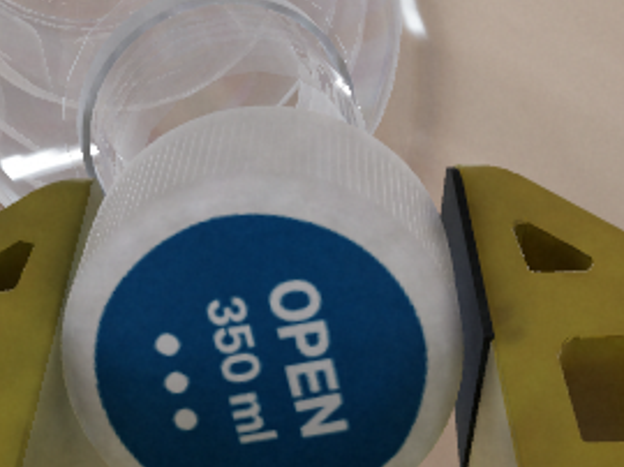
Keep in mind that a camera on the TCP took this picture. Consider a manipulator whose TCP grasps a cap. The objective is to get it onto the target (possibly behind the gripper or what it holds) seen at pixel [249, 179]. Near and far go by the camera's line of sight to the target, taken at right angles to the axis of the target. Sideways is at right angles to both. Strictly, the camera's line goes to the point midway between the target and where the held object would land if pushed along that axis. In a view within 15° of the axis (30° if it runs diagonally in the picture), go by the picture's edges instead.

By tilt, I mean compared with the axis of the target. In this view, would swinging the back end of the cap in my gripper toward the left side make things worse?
Yes
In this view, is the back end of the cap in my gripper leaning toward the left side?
Yes
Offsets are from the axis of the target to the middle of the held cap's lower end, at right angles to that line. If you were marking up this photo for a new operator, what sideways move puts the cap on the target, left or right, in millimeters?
Right, 2.5 mm
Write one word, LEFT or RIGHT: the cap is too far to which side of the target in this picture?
LEFT
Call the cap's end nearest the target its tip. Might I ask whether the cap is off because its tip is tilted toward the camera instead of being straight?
No
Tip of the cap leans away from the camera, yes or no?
Yes
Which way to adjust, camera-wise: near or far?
Far.
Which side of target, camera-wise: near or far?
Near.
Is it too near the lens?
Yes
